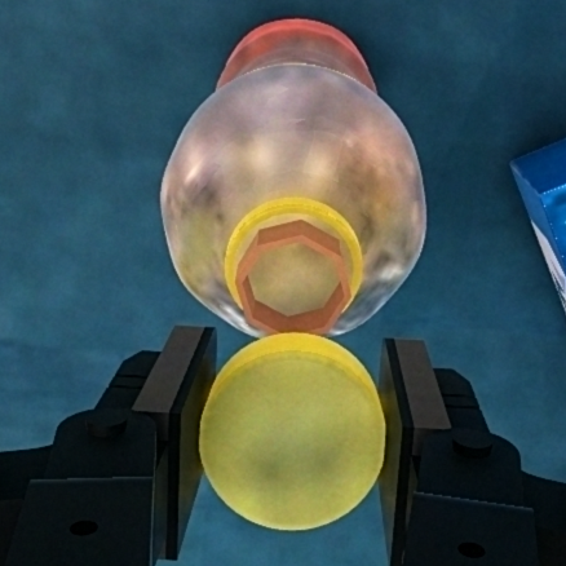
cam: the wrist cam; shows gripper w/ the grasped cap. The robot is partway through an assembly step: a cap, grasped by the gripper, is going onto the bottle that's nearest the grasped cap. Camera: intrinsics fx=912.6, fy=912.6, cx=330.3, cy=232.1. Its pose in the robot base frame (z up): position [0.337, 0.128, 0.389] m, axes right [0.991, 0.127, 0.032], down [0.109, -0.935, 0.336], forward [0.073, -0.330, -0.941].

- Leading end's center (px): (293, 415)
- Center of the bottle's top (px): (293, 289)
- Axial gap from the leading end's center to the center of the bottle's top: 37.2 mm
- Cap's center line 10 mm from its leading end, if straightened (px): (293, 448)
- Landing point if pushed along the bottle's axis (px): (294, 321)
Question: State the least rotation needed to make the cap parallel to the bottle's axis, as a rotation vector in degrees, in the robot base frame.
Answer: [13, 2, 0]
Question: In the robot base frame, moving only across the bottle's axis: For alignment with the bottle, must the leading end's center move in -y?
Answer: No
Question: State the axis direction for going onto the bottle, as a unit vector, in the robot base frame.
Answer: [0.00, 0.00, -1.00]
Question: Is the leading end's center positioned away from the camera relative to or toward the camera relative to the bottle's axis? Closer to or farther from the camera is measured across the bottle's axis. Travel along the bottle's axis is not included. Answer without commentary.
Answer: Away
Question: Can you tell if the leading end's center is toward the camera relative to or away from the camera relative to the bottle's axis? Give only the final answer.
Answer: Away
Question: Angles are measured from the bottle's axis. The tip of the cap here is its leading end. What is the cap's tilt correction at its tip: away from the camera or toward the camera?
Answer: The tip needs 13° toward the camera.
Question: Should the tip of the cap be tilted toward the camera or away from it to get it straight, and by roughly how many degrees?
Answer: Toward the camera, 13°
